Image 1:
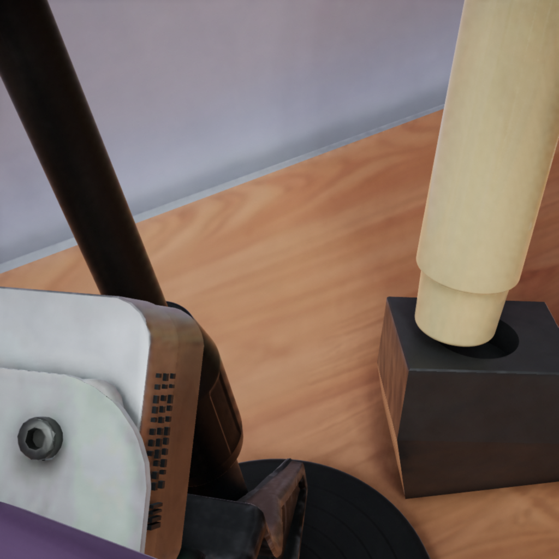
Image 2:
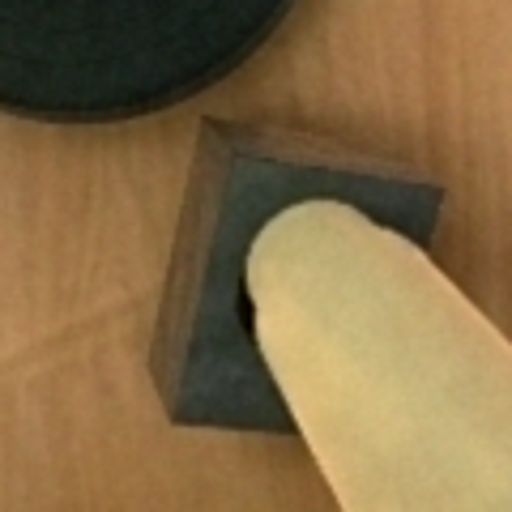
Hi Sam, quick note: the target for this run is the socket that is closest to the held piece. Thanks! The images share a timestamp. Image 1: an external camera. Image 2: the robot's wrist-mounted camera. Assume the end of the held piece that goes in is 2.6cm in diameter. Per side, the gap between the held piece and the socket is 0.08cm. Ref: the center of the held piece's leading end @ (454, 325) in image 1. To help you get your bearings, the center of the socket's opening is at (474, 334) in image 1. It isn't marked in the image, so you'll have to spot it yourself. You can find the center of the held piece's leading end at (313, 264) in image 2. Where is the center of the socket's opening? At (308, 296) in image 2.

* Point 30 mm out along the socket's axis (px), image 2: (361, 365)
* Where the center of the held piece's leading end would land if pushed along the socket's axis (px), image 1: (451, 337)
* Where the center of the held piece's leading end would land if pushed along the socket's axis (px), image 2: (306, 255)
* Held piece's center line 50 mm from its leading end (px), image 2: (407, 395)
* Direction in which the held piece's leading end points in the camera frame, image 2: [-0.31, -0.35, 0.89]
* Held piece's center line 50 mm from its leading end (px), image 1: (487, 179)

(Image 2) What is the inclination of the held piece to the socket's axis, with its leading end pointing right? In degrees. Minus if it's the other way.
+1
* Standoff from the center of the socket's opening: 4 mm

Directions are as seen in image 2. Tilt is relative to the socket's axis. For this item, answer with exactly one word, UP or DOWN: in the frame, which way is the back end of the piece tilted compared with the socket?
DOWN

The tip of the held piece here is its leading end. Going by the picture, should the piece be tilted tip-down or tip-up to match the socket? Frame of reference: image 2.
tip-down

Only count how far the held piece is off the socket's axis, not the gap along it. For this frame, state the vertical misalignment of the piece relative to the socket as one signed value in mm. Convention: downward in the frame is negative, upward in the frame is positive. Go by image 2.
+8 mm
